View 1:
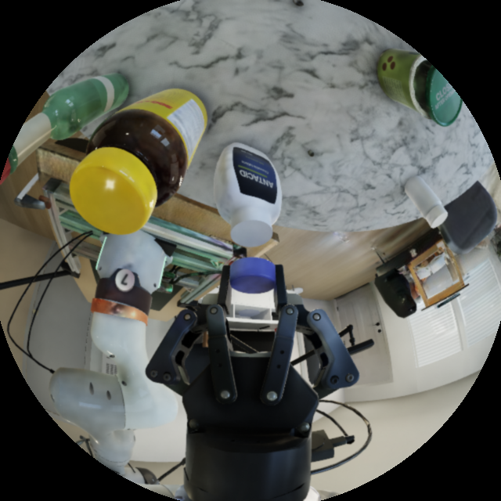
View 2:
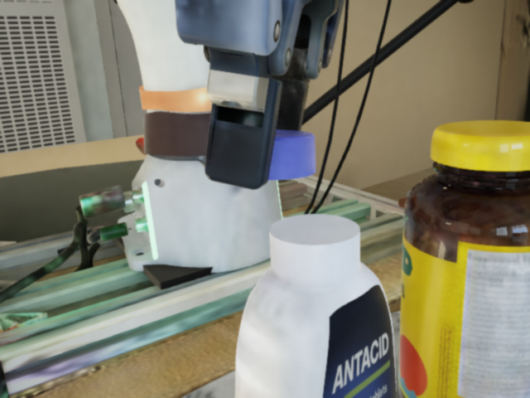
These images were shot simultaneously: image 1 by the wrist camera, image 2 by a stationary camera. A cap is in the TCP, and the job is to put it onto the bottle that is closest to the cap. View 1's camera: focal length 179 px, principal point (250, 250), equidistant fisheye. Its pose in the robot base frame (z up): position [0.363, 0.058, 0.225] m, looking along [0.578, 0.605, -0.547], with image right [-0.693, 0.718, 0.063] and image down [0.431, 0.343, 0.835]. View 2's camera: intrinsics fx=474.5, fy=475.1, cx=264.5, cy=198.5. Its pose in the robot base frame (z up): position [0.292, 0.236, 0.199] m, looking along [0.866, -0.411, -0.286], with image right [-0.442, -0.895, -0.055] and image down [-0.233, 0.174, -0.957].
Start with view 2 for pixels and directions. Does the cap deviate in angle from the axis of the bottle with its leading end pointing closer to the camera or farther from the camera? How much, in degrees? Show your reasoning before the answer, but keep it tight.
If it were straight, the cap would be seen about 77° from end-on
It's seen about 81° from end-on
Its back end leans 81 - 77 = 4° farther from the camera, so its leading end points closer to the camera
=> 4° closer
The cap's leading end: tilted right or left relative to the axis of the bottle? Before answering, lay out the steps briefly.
Leading end at (264, 171)
10 mm back along its center line: (264, 146)
If it were straight, that would be at (263, 146)
The difference has a component of 1.4 px right
At about 2.57 px/mm, that's 1.4 / 2.57 = 0.5 mm
Its back end leans asin(0.5 / 10) = 3° that way, so its leading end points left
=> left
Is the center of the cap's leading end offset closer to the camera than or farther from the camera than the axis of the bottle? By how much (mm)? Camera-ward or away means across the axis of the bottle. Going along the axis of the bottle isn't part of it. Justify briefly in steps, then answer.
View 2: leading end at (264, 171), bottle at (314, 227)
View 1: leading end at (253, 269), bottle at (251, 234)
Let g be the gap along the axis, d the offset away from view 2's camera, and s the offset to the right in view 2
s ≈ -18.5 mm
In view 2 it looks 22.3 mm out along the axis: 0.94 g + 0.35 d + 0.02 s = 22.3
In view 1 it looks -1.4 mm across the axis (right is positive): -0.97 d - 0.25 s = -1.4
Solving: g = 21.8 mm, d = 6.2 mm
=> 6.2 mm farther
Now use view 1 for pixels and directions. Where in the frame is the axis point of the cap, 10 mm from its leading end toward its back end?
(252, 280)
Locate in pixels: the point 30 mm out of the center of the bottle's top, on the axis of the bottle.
(254, 267)
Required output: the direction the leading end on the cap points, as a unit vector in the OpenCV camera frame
[0.02, -0.82, 0.57]
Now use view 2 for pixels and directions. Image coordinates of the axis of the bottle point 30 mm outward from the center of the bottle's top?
(312, 152)
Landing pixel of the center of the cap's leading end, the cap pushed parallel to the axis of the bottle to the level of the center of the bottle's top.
(267, 224)
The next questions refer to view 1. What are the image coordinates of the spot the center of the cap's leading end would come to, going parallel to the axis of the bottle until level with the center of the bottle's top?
(251, 248)
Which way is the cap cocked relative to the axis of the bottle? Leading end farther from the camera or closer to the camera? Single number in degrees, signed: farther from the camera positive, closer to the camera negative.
2
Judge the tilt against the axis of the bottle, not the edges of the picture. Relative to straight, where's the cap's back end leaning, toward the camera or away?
It's leaning toward the camera.
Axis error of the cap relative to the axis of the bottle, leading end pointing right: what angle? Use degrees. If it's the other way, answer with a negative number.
5
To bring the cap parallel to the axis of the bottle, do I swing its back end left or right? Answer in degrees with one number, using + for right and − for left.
5
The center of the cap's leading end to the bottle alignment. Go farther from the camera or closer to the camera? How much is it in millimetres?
19.5 mm closer
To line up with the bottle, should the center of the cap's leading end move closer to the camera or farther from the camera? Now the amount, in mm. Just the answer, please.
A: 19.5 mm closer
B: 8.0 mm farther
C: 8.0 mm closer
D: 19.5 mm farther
A
